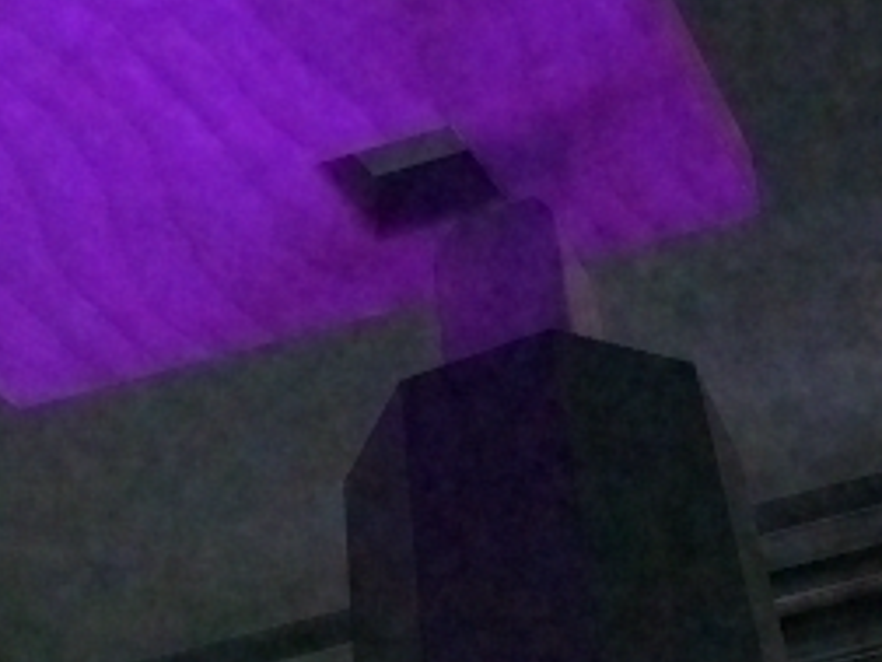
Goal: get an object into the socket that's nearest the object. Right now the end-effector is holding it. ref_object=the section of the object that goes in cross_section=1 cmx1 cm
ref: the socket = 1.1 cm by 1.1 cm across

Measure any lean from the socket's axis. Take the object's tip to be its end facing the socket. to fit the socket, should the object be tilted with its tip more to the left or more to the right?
right

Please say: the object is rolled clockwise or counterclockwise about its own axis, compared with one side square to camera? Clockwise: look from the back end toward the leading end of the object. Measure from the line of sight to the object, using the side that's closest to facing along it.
counterclockwise

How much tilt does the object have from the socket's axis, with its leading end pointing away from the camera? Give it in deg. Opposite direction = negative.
16

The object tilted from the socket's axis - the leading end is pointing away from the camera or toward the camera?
away

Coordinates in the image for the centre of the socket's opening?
(411, 185)

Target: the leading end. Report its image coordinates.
(509, 239)

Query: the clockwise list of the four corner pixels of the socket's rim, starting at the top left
(314, 168), (451, 129), (505, 201), (375, 237)

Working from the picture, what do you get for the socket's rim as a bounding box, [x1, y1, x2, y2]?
[314, 129, 505, 237]

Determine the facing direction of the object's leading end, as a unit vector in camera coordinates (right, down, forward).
[-0.12, -0.71, 0.70]

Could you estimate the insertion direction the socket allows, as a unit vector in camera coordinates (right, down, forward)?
[-0.09, -0.88, 0.47]

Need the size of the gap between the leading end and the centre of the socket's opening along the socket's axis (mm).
6.0 mm

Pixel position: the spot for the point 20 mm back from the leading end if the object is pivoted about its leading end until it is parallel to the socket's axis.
(531, 468)

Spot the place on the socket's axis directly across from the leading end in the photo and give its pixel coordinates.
(416, 249)

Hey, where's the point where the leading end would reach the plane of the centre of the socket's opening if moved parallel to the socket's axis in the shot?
(503, 175)
